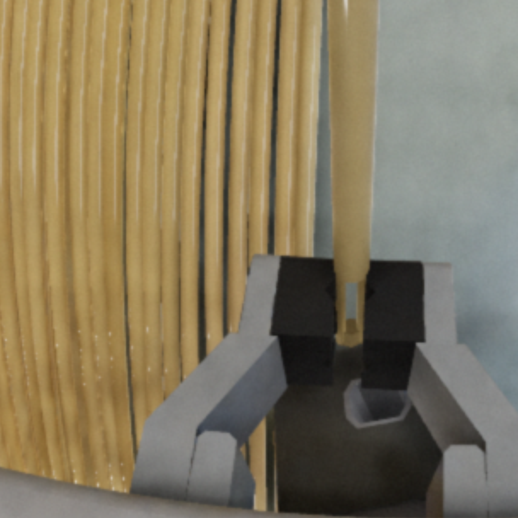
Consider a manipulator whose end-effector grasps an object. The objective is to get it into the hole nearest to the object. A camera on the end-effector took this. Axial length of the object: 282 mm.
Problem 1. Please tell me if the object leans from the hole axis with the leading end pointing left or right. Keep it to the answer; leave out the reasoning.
Left

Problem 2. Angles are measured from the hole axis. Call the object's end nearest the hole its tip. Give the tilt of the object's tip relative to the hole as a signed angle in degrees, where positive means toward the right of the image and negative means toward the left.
-13°

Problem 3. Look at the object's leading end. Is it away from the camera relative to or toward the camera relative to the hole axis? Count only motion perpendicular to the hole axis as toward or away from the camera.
Away

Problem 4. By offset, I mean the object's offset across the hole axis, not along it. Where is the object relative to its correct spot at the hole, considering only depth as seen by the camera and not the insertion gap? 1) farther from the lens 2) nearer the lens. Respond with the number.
1

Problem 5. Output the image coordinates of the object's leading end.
[350, 339]

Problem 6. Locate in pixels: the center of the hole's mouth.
[377, 399]

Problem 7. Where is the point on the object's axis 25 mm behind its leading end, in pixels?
[351, 257]

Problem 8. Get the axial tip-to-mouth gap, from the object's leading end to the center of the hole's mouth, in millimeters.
15.4 mm

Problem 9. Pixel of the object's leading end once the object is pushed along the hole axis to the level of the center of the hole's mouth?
[366, 374]
